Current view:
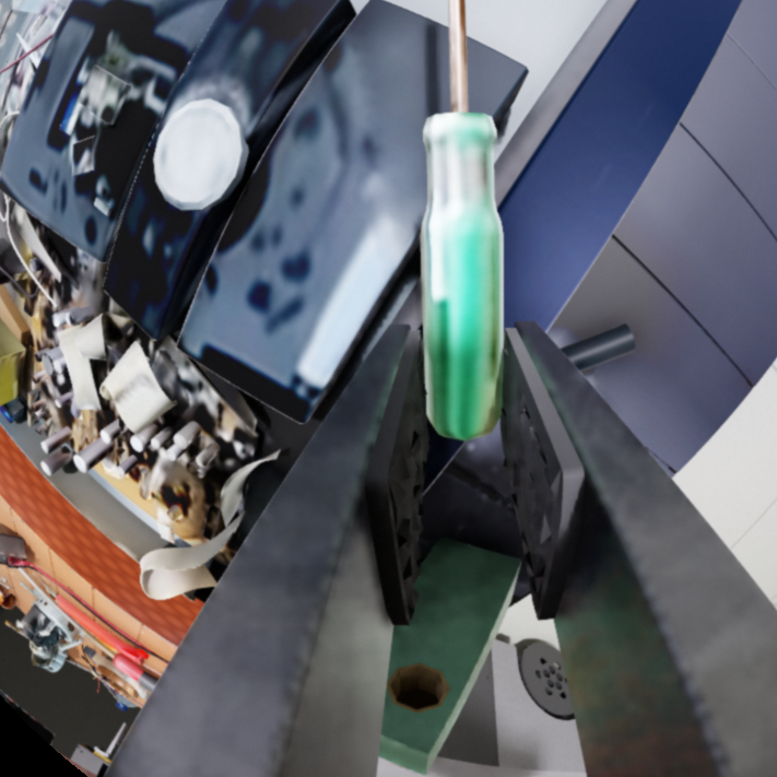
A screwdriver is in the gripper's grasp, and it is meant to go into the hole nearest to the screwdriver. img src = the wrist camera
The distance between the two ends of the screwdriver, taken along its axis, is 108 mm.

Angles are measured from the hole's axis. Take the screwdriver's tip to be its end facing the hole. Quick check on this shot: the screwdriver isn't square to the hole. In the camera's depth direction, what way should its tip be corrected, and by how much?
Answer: Toward the camera, 5°
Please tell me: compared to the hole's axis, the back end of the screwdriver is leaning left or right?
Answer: Left
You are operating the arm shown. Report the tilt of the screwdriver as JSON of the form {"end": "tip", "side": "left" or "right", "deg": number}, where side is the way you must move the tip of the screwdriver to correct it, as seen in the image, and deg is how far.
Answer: {"end": "tip", "side": "left", "deg": 5}
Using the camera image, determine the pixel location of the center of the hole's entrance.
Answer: (418, 687)
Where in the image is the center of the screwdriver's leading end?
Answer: (464, 424)
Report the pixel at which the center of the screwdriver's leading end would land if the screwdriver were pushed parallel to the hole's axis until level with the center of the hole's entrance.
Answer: (435, 688)
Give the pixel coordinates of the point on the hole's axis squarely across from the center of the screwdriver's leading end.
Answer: (433, 421)
